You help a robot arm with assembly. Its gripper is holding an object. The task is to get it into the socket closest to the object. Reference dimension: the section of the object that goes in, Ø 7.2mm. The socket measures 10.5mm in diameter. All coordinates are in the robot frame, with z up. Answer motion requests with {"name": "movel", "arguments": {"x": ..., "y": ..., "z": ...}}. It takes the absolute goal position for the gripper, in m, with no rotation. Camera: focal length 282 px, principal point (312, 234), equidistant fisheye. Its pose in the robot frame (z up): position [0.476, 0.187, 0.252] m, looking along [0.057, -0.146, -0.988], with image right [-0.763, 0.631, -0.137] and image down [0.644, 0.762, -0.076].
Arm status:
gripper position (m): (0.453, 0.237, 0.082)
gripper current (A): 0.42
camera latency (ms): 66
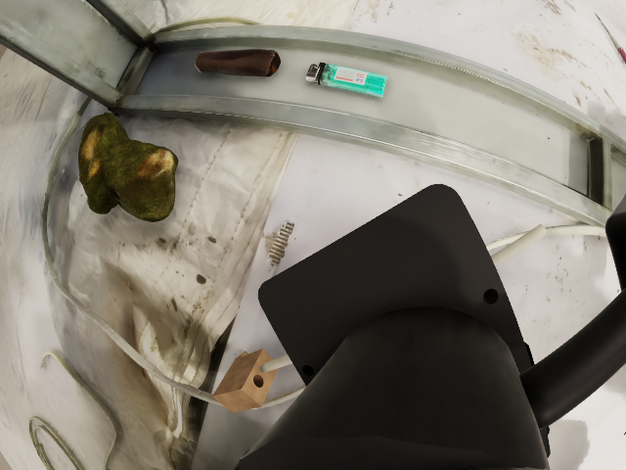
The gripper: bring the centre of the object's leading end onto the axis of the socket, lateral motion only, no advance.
{"name": "movel", "arguments": {"x": 0.456, "y": 0.243, "z": 0.089}}
